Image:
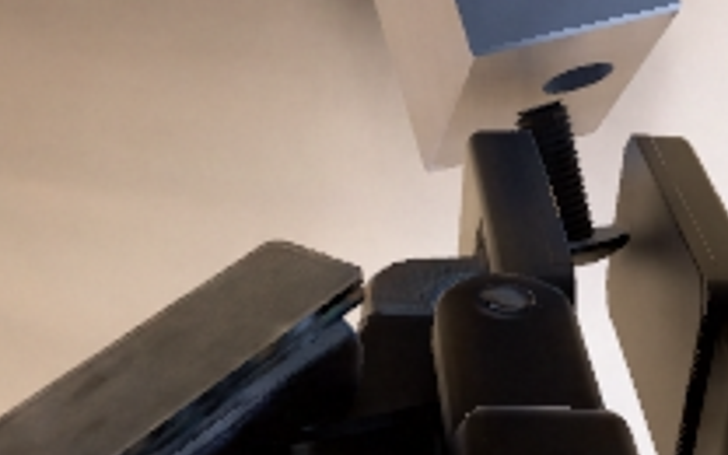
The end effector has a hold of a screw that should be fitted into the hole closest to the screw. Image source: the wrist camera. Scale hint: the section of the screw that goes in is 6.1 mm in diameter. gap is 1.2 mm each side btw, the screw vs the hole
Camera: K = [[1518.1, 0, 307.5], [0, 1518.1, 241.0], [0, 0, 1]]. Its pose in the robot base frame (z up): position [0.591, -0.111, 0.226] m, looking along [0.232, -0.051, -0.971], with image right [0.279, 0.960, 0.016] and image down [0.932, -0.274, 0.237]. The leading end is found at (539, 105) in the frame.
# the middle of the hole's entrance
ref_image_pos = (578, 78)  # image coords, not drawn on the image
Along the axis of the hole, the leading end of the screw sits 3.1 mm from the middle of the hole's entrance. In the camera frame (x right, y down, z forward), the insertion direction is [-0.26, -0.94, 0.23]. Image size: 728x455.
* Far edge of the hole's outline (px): (580, 88)
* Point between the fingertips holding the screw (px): (567, 211)
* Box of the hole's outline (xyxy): [541, 62, 614, 93]
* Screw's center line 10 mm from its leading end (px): (558, 192)
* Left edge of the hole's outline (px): (542, 90)
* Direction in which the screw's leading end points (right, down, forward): [-0.23, -0.97, -0.10]
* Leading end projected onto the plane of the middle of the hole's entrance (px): (531, 79)
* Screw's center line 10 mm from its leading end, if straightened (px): (565, 188)
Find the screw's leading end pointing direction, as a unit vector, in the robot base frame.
[-0.99, 0.05, -0.14]
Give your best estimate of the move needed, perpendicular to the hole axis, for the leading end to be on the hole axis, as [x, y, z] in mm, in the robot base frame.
[2.1, 5.7, -4.2]
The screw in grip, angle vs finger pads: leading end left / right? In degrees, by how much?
Left, 15 deg
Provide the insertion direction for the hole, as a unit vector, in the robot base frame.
[-0.89, 0.00, -0.45]
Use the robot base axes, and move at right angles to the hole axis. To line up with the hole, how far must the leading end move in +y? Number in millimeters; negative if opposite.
5.7
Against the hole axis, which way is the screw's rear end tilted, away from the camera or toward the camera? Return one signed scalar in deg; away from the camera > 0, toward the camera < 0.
18
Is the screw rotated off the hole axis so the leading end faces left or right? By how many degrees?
Right, 5 deg
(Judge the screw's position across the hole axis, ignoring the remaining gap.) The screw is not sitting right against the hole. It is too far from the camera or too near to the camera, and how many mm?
Too near to the camera, by 5.4 mm.
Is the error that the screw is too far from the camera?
No
